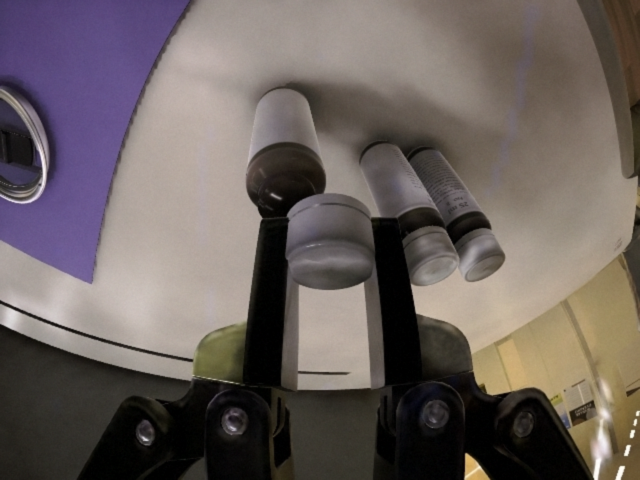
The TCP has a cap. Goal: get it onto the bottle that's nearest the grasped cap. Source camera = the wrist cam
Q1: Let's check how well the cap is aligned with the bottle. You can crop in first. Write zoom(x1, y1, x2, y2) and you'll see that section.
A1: zoom(220, 100, 420, 300)
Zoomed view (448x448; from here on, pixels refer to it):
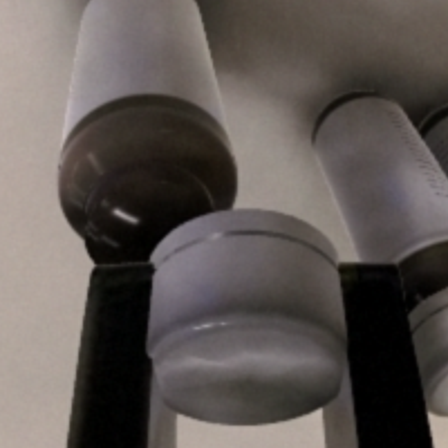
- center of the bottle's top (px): (150, 239)
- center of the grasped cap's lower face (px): (244, 276)
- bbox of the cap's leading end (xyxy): [147, 206, 340, 331]
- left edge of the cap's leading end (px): (148, 280)
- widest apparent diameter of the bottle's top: 133 px
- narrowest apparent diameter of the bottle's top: 98 px
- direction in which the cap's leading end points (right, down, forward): [-0.01, -0.80, 0.60]
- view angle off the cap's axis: 50 degrees
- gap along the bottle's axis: 8.6 mm
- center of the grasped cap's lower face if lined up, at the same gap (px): (153, 291)
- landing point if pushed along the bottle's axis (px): (234, 225)
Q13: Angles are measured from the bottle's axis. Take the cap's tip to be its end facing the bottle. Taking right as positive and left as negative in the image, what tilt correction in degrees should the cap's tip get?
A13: -7°
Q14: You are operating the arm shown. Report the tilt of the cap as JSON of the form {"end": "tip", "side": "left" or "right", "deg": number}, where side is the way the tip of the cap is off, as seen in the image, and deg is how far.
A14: {"end": "tip", "side": "right", "deg": 7}
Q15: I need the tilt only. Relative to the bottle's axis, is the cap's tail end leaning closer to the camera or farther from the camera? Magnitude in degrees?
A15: 3 degrees farther
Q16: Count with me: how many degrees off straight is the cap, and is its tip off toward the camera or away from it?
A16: 3 degrees, toward the camera.
